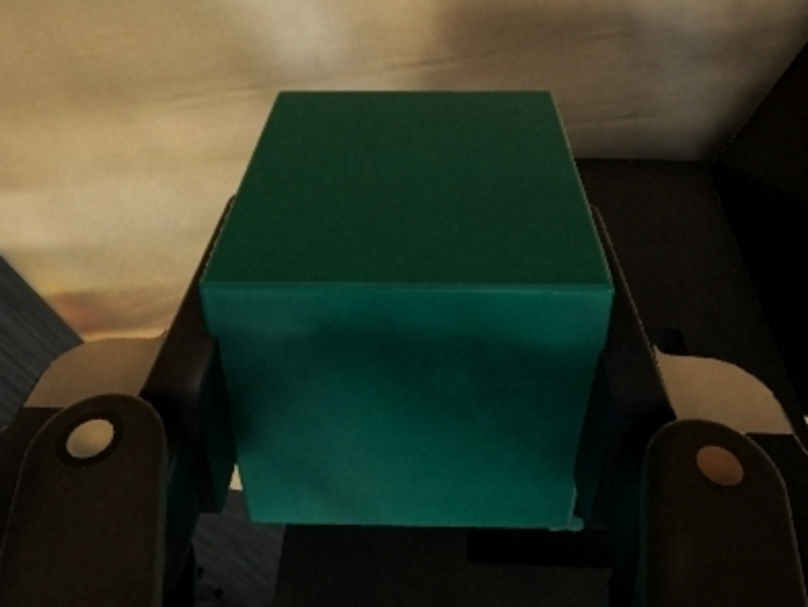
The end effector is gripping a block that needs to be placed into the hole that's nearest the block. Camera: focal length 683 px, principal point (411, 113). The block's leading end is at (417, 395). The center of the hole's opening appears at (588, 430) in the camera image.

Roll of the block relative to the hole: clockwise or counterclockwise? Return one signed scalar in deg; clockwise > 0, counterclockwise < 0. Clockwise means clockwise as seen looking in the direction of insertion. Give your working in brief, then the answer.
Across its leading end, its midline runs from (281, 394) to (555, 397)
Matched to the hole, that would run from (282, 391) to (555, 400)
So it's rolled about 1° counterclockwise
So: -1
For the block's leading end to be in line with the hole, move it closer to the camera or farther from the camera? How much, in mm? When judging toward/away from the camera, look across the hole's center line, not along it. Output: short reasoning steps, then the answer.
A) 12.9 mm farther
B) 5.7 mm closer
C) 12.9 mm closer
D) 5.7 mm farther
Leading end at (417, 395), hole at (588, 430)
Gap along the axis ≈ 23.2 mm
Pushed straight in, it lands at (418, 454)
Its miss has a component of 68.1 px closer to the camera
Scale that way ≈ 5.26 px/mm
Offset = 68.1 / 5.26 = 12.9 mm
So: A
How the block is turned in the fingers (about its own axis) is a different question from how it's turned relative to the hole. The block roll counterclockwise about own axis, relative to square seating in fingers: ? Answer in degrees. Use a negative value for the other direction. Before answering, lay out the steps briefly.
Across its leading end, its midline runs from (281, 394) to (555, 397)
Square in the fingers, that would run from (281, 394) to (555, 397)
So it's rolled about 0°
So: 0
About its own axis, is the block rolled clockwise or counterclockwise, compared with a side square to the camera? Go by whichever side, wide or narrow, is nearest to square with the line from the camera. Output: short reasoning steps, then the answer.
Across its leading end, its midline runs from (281, 394) to (555, 397)
Square to the camera, that would run from (280, 398) to (554, 393)
So it's rolled about 2° clockwise
So: clockwise
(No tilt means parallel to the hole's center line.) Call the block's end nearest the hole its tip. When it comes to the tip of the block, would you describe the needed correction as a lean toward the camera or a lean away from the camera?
Away
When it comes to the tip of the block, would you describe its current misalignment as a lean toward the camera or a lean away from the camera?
Toward
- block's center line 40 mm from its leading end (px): (414, 201)
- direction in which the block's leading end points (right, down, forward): [0.02, 0.87, 0.49]
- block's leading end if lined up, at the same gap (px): (609, 370)
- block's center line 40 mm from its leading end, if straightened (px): (414, 245)
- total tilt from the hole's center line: 12°
